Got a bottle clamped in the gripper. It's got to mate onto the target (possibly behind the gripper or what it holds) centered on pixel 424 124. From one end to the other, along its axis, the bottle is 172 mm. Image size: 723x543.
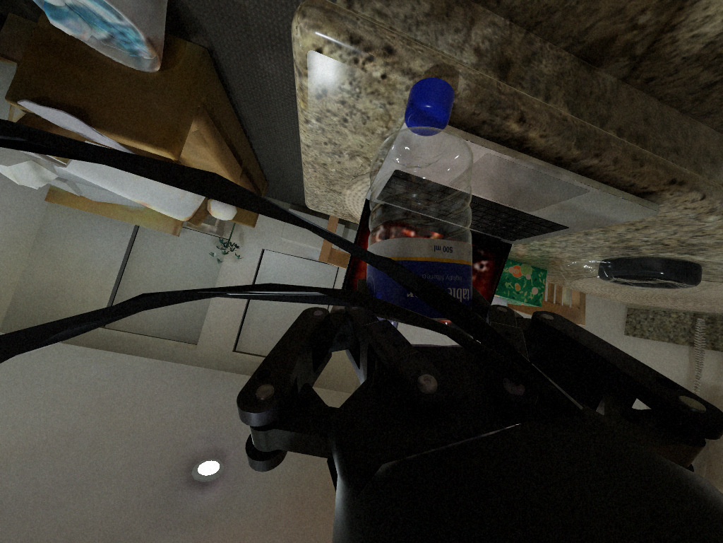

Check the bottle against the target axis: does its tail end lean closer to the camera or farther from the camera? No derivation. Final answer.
Farther

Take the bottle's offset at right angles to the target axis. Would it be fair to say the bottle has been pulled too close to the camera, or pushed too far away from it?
pulled

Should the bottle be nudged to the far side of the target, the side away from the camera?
Yes

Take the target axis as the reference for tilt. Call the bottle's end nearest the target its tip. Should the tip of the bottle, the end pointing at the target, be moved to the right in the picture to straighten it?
Yes

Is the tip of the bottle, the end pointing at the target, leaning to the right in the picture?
No
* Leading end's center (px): (418, 151)
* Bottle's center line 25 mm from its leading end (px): (417, 187)
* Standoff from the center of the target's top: 0.0222 m
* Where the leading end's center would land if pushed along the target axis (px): (425, 120)
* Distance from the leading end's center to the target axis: 0.0030 m
